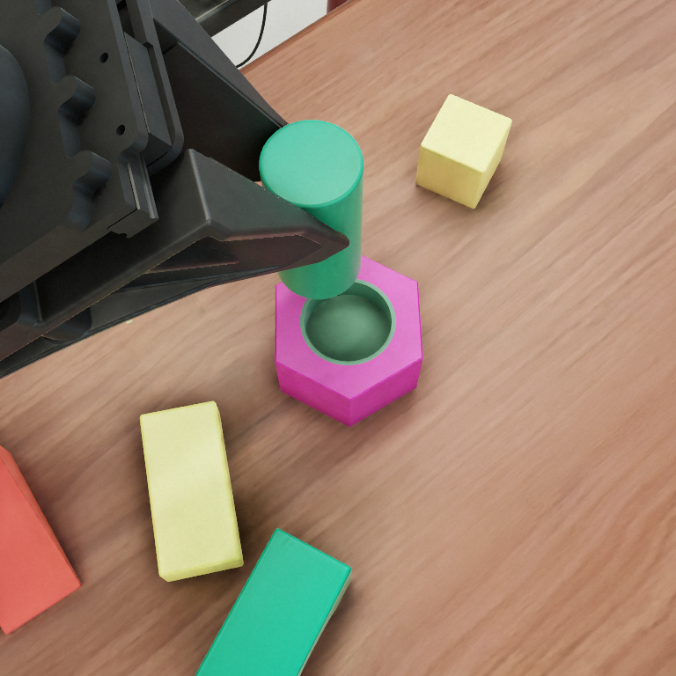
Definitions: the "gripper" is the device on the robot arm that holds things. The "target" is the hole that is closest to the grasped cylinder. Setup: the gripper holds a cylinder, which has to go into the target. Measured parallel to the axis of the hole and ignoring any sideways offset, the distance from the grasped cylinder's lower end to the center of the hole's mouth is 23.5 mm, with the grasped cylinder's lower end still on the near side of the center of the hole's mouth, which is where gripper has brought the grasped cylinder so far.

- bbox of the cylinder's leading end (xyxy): [275, 224, 361, 300]

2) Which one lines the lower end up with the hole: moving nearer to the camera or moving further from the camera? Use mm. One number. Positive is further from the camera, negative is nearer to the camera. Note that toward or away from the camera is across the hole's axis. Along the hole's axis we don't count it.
-12.3

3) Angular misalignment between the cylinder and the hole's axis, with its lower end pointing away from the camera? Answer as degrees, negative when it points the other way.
-0.3

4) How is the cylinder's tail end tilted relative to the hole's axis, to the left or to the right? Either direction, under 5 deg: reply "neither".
neither

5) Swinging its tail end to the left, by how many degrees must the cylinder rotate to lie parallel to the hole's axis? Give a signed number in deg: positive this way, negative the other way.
0.7
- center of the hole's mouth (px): (347, 320)
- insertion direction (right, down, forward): [0.01, 0.39, 0.92]
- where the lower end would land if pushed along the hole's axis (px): (320, 291)
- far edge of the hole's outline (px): (346, 281)
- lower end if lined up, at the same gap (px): (348, 293)
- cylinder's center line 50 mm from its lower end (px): (315, 182)
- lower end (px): (318, 261)
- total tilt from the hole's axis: 0.8 deg
